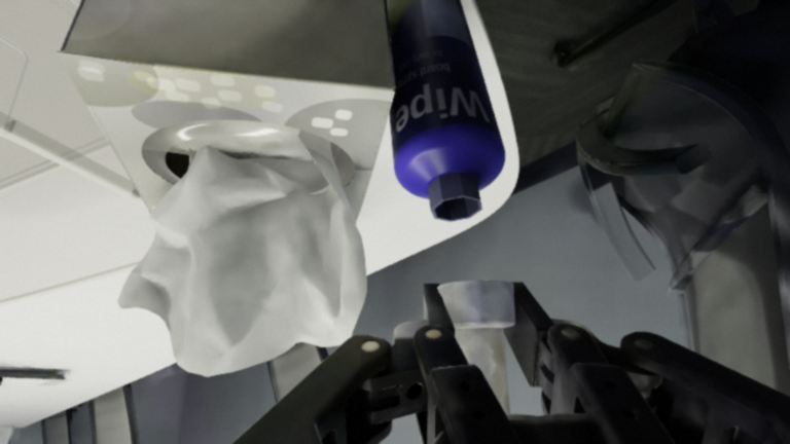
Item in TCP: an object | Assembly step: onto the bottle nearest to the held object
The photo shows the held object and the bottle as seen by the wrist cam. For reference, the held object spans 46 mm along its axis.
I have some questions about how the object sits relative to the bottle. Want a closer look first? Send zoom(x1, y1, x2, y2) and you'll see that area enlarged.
zoom(350, 140, 650, 440)
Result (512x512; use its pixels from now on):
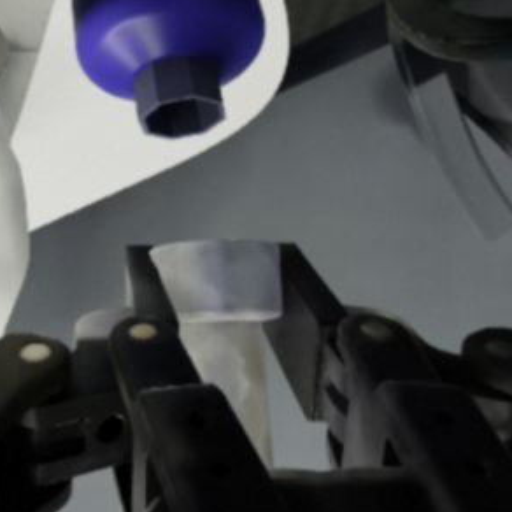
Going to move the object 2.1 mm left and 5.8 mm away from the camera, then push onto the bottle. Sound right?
No. Tilt the object's tail end 5° right and 10° towards the camera, pivoting on its leading end. Then make that move, and slide it straight on.
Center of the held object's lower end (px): [213, 248]
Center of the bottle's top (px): [182, 118]
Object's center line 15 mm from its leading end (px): [217, 317]
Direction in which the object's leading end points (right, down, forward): [-0.02, -0.96, 0.28]
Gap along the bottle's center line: 36.9 mm
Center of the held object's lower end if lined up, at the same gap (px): [205, 257]
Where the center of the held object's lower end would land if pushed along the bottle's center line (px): [188, 106]
